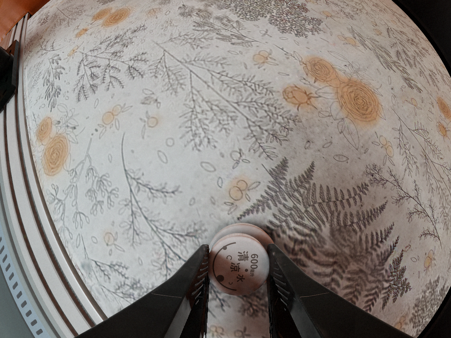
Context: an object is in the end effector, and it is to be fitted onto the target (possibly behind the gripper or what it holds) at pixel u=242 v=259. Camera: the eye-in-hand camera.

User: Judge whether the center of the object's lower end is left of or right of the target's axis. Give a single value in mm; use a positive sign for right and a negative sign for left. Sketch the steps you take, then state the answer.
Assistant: Leading end at (237, 260), target at (242, 259)
Gap along the axis ≈ 5.5 mm
Pushed straight on, it lands at (237, 258)
Its miss has a component of 4.2 px left
Scale that way ≈ 1.88 px/mm
Offset = 4.2 / 1.88 = 2.2 mm
Answer: -2.2
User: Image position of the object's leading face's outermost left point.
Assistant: (209, 260)
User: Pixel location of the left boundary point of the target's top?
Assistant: (206, 259)
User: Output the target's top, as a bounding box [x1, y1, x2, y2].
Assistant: [206, 224, 277, 292]
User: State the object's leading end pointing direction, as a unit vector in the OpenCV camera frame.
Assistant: [0.04, 0.26, 0.96]
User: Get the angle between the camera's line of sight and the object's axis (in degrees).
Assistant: 10
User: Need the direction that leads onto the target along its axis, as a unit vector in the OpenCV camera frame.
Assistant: [0.05, 0.23, 0.97]
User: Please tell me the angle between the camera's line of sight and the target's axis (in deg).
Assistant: 12
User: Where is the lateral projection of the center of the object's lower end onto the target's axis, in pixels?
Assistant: (242, 261)
